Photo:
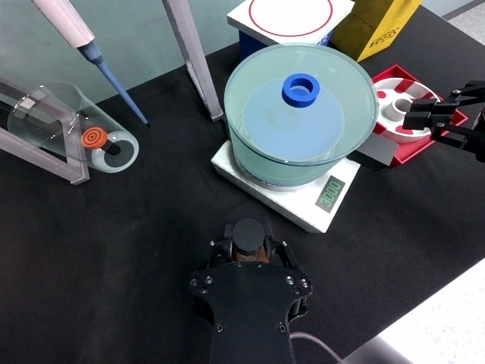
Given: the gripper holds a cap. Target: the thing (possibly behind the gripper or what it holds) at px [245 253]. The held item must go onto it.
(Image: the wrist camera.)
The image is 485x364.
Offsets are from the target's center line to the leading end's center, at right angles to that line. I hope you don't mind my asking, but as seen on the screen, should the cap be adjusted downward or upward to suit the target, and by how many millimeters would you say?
Downward, 15 mm
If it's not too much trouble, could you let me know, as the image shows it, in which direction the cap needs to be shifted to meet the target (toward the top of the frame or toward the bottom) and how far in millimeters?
Toward the bottom of the frame, 15 mm
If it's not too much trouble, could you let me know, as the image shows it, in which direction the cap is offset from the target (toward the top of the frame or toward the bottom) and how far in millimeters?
Toward the top of the frame, 15 mm
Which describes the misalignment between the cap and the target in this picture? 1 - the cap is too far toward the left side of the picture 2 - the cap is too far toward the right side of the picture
2
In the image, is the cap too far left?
No
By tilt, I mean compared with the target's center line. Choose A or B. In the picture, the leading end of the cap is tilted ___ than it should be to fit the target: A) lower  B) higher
A
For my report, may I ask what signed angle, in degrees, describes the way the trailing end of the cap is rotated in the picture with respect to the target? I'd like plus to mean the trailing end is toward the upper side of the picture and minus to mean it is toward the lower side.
+20°
